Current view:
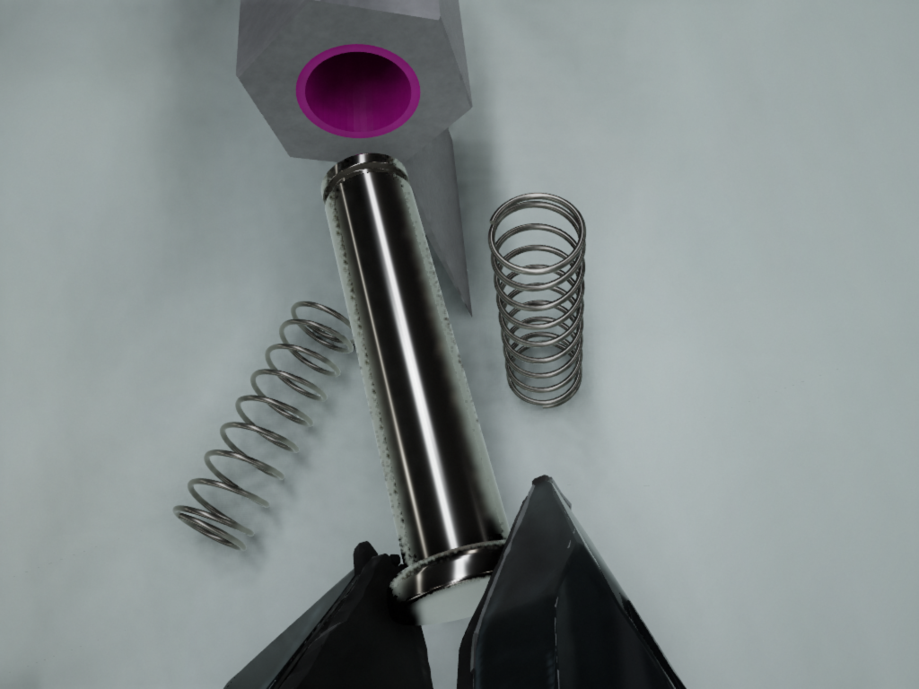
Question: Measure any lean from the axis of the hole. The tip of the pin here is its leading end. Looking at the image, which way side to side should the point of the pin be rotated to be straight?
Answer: Right

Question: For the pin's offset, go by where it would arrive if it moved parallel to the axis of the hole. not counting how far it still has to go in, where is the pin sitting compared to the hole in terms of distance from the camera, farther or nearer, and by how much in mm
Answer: nearer, 3.5 mm
